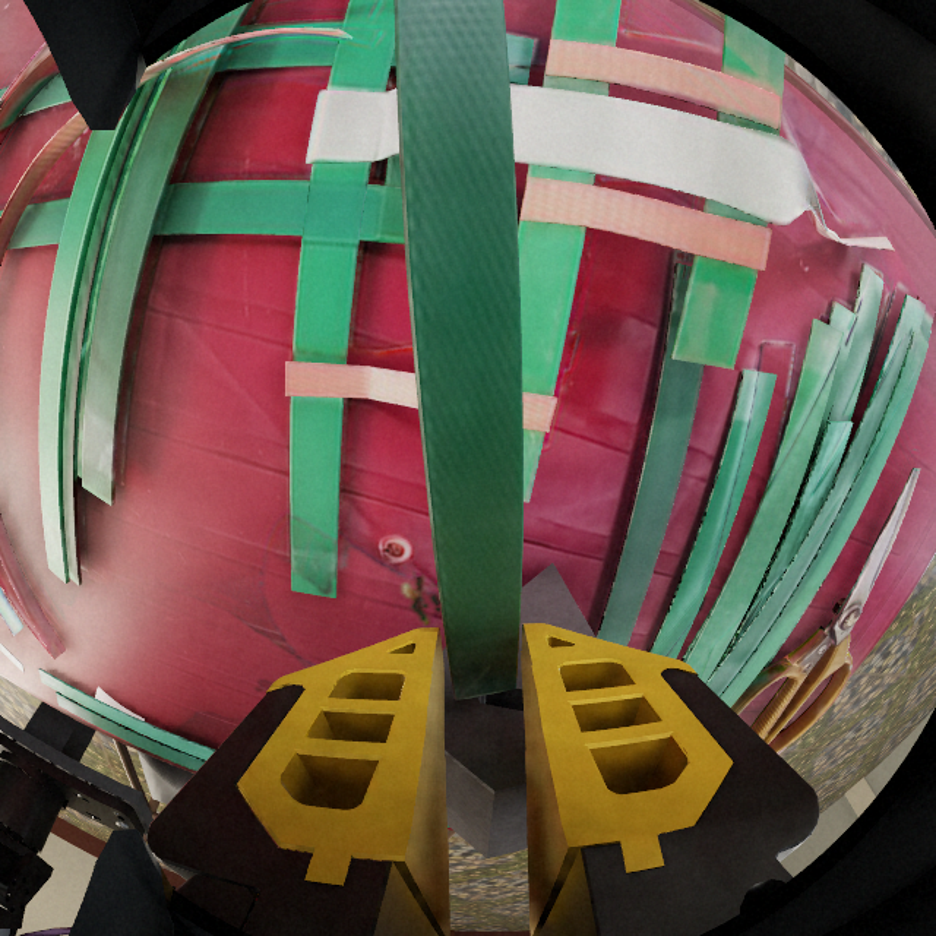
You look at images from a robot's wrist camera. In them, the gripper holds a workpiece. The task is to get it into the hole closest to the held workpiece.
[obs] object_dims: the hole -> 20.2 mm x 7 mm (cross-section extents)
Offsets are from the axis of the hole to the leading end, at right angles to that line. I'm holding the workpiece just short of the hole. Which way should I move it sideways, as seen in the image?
Right.
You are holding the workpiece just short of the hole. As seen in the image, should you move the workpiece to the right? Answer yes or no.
Yes
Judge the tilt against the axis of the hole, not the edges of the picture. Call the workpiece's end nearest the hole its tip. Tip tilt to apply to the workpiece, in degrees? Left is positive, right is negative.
+3.9°
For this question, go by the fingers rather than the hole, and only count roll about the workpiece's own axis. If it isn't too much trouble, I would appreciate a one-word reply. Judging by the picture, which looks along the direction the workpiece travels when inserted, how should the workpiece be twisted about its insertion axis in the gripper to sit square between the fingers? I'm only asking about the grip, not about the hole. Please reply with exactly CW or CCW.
CW
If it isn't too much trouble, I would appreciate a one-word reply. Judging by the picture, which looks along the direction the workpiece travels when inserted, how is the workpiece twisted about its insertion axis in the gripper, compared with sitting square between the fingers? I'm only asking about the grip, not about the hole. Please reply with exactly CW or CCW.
CCW
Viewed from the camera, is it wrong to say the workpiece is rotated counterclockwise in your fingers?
No
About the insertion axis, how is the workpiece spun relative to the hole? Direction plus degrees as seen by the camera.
CCW 22.3°
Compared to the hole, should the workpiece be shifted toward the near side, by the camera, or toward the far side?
Toward the far side, 4.7 mm.
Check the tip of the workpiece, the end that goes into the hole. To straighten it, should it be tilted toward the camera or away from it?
Toward the camera
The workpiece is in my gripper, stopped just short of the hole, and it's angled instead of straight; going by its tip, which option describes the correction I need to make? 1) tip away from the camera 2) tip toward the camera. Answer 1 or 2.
2
